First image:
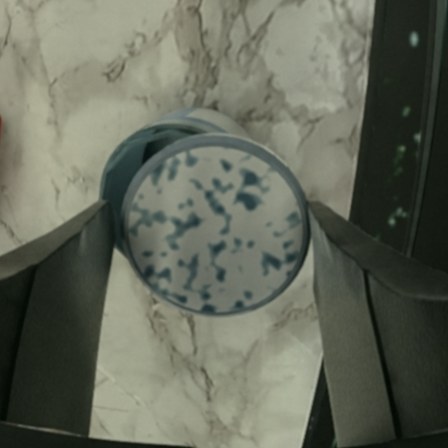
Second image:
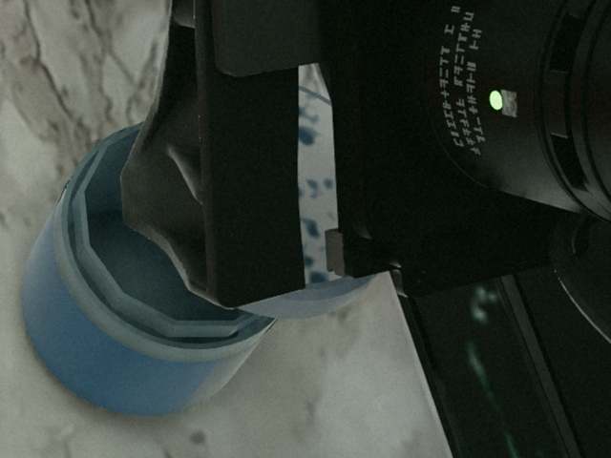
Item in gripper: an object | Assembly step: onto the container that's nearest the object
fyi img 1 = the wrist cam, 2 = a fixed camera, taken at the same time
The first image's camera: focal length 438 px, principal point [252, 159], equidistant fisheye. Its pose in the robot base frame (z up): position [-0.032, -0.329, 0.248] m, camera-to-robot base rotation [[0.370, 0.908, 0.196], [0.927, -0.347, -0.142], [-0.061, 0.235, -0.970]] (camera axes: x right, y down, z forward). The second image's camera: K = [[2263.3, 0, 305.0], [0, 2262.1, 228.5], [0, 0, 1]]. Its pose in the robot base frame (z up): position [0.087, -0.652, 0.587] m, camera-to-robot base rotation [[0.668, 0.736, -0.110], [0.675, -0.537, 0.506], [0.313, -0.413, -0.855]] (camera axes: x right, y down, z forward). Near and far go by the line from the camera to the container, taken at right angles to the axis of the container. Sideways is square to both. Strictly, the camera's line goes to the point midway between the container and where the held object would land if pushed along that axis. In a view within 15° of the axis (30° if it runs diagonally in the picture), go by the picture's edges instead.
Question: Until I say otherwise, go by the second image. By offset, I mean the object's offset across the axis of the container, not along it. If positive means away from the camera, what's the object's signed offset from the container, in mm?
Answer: +12.5 mm
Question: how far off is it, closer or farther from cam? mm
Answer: farther, 12.5 mm
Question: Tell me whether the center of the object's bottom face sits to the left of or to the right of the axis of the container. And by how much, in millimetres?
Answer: 12.9 mm right
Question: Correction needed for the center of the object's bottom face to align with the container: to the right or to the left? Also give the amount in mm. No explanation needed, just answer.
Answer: 12.9 mm left
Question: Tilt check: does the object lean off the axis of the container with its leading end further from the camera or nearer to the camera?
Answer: Nearer
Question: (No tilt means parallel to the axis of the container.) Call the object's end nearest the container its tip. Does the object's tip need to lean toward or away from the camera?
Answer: It needs to lean away from the camera.
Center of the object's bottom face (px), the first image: [216, 224]
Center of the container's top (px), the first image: [170, 211]
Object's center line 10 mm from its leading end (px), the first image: [214, 233]
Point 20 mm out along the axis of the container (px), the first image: [155, 232]
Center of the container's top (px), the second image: [193, 219]
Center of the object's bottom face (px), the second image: [266, 204]
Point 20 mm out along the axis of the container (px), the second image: [215, 184]
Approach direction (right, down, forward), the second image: [-0.31, 0.41, 0.86]
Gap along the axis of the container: 4.9 mm
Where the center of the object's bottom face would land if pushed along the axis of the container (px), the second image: [260, 212]
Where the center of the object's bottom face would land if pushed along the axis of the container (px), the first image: [218, 219]
